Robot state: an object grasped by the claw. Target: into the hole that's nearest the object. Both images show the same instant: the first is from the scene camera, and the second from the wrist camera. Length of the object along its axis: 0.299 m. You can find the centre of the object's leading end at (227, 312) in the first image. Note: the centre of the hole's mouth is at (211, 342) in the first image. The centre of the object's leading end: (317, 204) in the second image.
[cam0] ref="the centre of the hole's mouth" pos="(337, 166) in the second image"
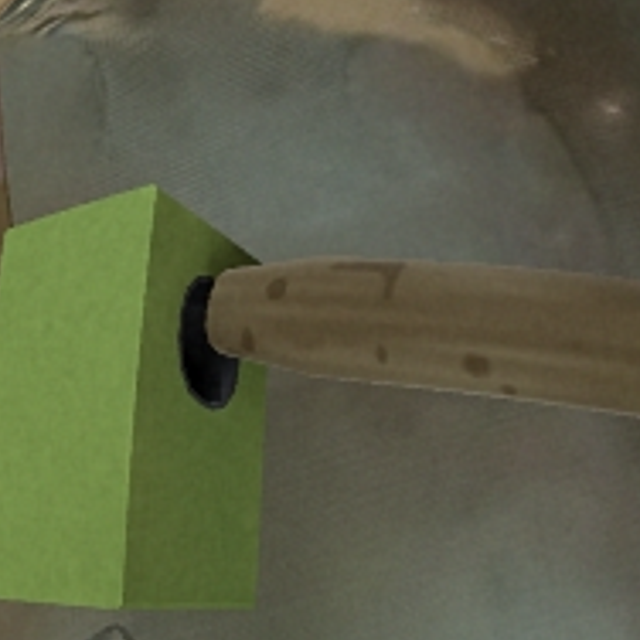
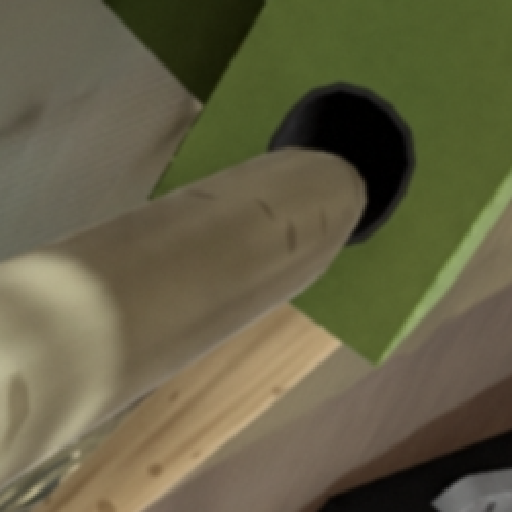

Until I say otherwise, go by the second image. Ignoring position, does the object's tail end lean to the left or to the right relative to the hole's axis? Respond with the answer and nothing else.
Right

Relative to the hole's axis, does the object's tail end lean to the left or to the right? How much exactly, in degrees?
4 degrees right

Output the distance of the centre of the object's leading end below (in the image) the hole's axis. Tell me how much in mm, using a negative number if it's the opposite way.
5

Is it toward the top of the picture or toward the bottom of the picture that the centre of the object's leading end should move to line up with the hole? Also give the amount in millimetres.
5 mm up

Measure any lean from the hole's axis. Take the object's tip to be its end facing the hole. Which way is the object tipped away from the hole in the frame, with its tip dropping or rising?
dropping

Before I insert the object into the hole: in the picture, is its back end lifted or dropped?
Lifted
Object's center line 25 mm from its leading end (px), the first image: (351, 317)
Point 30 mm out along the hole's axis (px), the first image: (362, 324)
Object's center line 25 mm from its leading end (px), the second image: (270, 230)
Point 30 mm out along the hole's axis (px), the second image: (264, 222)
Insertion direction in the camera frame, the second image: [0.43, -0.24, 0.87]
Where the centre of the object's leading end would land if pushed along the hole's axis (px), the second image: (325, 197)
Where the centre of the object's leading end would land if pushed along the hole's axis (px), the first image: (210, 314)

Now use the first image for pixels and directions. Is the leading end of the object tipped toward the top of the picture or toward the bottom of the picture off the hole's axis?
Up

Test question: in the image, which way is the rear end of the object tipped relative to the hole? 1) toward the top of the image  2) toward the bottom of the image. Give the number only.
2
